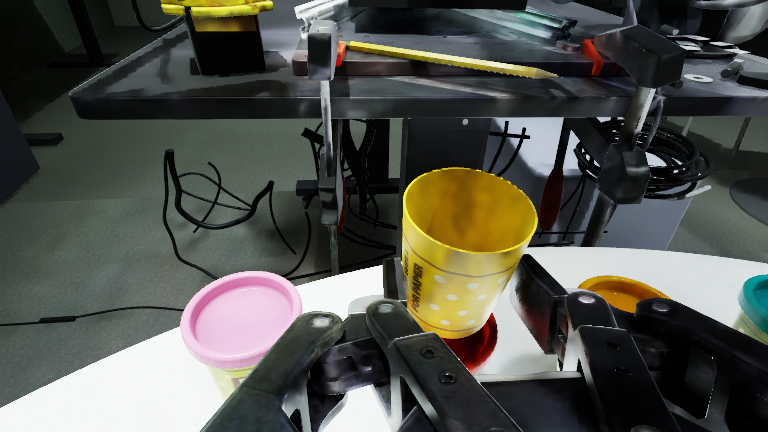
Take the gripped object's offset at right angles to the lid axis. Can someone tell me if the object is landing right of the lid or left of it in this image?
It's landing right of it.
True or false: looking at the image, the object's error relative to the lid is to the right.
True
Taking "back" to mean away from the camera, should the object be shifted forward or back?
forward
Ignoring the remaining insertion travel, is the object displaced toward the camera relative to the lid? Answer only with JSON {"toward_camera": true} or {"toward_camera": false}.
{"toward_camera": false}
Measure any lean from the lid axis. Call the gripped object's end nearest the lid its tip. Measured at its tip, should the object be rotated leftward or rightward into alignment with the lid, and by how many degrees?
Rightward, 3°
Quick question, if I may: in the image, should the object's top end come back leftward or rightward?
It should come back 3° leftward.
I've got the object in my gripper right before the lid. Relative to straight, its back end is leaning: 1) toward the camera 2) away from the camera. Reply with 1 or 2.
1
